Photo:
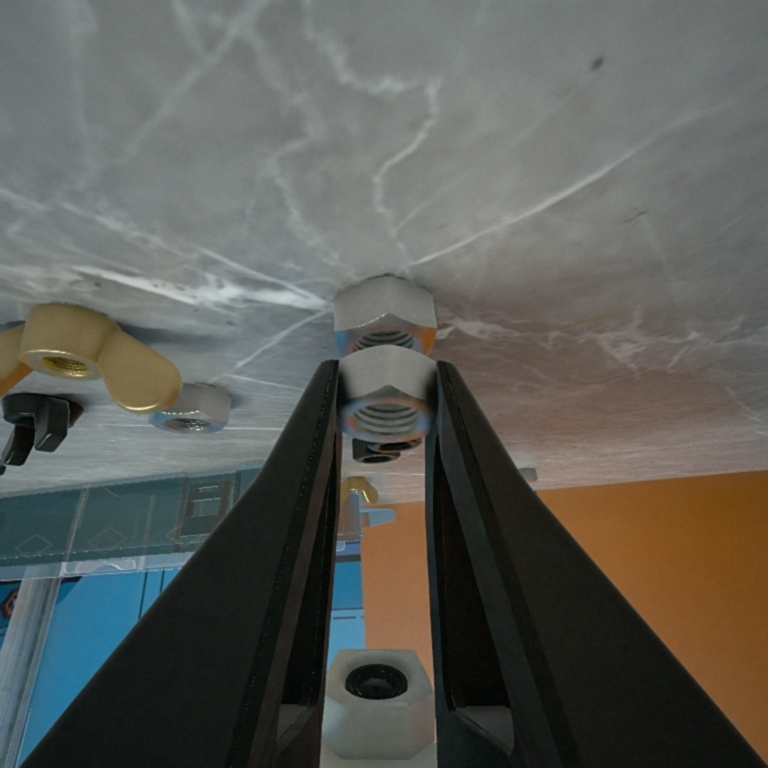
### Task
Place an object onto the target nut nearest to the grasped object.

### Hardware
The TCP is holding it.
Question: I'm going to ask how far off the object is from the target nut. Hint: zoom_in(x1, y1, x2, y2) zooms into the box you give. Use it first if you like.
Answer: zoom_in(280, 300, 470, 490)
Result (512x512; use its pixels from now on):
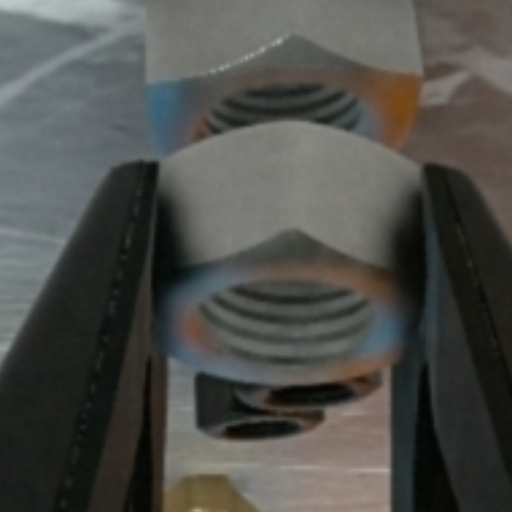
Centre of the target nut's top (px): [283, 133]
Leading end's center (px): [287, 203]
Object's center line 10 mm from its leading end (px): [287, 305]
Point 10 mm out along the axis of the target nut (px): [292, 235]
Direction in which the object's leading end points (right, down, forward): [0.01, -0.84, 0.54]
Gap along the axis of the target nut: 6.9 mm
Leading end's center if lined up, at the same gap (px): [289, 203]
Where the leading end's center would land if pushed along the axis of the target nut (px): [281, 134]
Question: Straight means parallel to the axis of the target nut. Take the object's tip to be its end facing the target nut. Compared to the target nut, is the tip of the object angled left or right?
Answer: Right.
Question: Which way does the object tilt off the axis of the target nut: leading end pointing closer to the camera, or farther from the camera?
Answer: Farther
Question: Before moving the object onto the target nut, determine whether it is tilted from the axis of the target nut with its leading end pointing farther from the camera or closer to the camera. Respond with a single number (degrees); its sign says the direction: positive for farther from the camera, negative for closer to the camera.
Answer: 9.1
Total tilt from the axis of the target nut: 10.0°
